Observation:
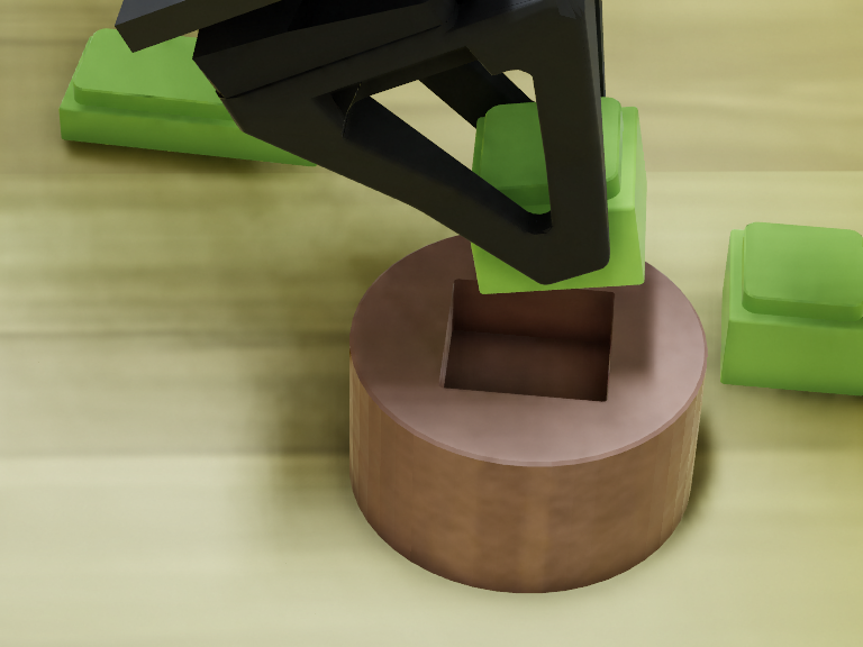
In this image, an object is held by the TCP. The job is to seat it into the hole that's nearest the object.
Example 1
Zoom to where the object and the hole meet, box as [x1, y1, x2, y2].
[350, 50, 770, 470]
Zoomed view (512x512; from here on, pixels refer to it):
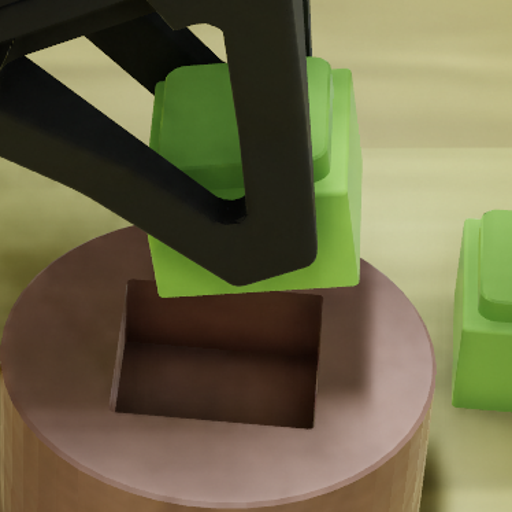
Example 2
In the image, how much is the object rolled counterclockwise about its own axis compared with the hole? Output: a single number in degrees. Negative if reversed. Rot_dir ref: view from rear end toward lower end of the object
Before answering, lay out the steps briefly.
Across its lower end, its midline runs from (164, 234) to (361, 221)
Matched to the hole, that would run from (165, 233) to (361, 222)
So it's rolled about 1° counterclockwise
=> +1
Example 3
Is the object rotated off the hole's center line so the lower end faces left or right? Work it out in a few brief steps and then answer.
Lower end at (262, 228)
10 mm back along its center line: (255, 179)
If it were straight, that would be at (266, 179)
The difference has a component of 11.0 px left
At about 6.3 px/mm, that's 11.0 / 6.3 = 1.7 mm
Its rear end leans asin(1.7 / 10) = 10° that way, so its lower end points right
=> right
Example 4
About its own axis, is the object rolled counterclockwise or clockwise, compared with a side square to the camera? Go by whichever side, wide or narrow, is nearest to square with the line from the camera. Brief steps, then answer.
Across its lower end, its midline runs from (164, 234) to (361, 221)
Square to the camera, that would run from (165, 243) to (360, 212)
So it's rolled about 8° clockwise
=> clockwise
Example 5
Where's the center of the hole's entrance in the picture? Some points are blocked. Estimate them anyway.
(218, 352)
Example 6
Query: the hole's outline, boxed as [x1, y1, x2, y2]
[108, 278, 323, 429]
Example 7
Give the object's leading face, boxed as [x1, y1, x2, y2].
[158, 159, 362, 299]
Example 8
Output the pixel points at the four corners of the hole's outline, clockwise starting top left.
(127, 278), (323, 295), (314, 429), (108, 411)
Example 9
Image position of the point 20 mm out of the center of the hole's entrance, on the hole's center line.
(224, 260)
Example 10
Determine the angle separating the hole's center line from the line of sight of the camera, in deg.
48
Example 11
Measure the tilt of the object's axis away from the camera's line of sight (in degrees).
51
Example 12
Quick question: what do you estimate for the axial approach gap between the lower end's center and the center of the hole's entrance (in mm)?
27.2
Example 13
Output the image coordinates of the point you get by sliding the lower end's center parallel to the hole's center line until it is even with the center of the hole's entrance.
(252, 354)
